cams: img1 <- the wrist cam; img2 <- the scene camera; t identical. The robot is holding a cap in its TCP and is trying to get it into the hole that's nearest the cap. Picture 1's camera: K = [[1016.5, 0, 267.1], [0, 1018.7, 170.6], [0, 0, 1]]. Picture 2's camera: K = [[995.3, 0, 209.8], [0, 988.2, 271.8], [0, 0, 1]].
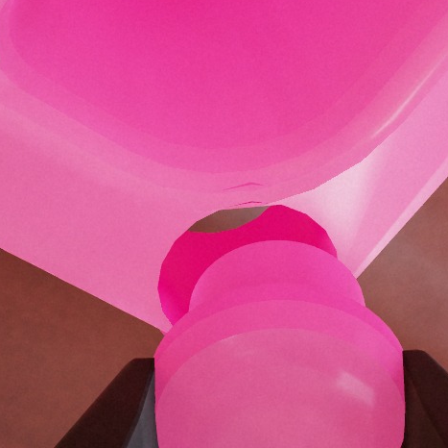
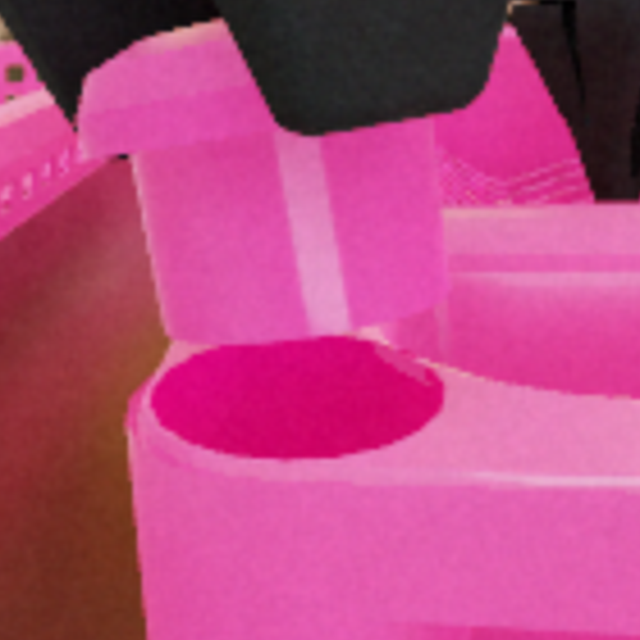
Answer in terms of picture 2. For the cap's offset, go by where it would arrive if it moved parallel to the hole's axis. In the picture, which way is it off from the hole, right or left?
right

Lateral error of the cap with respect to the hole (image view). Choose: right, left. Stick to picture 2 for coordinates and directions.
Right

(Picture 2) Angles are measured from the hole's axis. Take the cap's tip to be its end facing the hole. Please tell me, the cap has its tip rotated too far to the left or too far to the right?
Too far to the right.

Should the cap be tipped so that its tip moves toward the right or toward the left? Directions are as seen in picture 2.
Its tip should move toward the left.

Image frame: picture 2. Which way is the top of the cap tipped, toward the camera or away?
away

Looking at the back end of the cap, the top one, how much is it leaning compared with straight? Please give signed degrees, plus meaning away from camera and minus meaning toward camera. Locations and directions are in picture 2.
+9°

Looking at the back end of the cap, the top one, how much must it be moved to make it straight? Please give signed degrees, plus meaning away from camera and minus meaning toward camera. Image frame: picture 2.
-9°

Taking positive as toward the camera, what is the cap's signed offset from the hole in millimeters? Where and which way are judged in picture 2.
+2 mm

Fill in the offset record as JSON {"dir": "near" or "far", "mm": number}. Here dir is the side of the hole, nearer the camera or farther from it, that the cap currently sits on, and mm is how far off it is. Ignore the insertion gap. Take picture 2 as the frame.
{"dir": "near", "mm": 2}

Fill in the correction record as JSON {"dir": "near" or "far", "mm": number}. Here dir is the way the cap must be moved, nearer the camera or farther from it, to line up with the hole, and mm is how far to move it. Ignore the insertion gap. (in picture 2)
{"dir": "far", "mm": 2}
